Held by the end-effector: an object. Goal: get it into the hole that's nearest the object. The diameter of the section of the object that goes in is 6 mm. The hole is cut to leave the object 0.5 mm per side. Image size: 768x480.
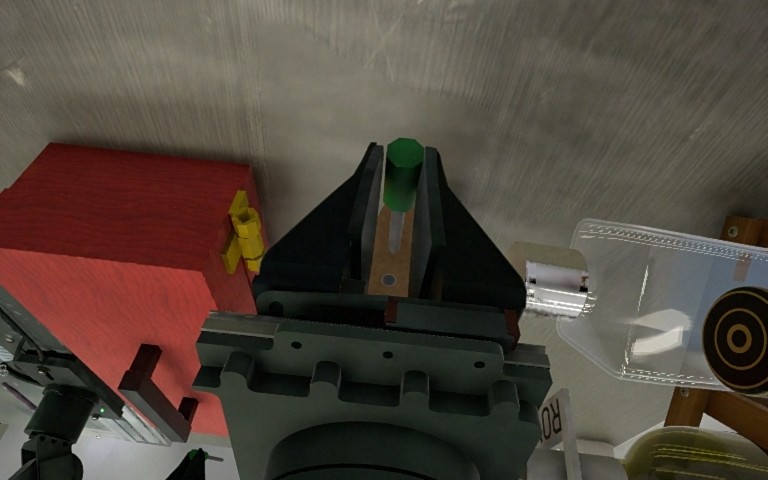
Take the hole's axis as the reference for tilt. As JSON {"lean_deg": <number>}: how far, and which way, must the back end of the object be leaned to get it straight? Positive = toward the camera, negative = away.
{"lean_deg": -10}
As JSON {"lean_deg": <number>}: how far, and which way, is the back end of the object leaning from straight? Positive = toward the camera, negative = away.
{"lean_deg": 10}
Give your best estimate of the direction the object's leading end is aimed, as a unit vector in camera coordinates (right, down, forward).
[-0.04, 0.48, 0.87]
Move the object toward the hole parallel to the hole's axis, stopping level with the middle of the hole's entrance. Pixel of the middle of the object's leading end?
[390, 270]
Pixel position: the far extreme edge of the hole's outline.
[389, 274]
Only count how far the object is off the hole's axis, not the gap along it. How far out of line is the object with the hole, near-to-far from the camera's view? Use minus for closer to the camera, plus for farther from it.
+6.6 mm
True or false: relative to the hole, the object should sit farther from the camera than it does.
False
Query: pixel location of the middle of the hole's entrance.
[388, 280]
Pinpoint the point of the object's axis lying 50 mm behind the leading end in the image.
[400, 195]
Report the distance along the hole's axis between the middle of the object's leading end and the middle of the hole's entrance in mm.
16.9 mm
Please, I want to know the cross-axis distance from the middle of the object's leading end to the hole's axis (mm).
6.7 mm
